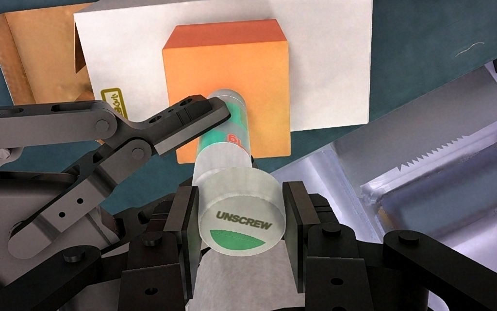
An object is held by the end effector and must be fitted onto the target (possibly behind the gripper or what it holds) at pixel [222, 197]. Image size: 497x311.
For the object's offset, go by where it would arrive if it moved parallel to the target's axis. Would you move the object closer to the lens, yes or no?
No
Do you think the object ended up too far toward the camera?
Yes
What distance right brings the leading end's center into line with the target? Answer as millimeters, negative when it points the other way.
-7.0
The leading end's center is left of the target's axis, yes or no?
no
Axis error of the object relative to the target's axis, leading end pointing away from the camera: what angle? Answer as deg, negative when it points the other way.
-10
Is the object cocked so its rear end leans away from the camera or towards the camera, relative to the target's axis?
away
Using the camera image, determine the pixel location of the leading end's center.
(241, 200)
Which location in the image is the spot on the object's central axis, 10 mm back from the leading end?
(242, 219)
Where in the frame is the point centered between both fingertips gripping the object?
(241, 216)
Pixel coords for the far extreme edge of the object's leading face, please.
(240, 230)
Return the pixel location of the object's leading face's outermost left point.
(198, 200)
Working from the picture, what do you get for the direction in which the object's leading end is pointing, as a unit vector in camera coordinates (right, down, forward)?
[-0.04, -0.60, 0.80]
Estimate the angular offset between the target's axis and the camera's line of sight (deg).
32 degrees
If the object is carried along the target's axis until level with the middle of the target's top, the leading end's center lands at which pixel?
(241, 193)
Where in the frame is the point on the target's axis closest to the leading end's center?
(222, 205)
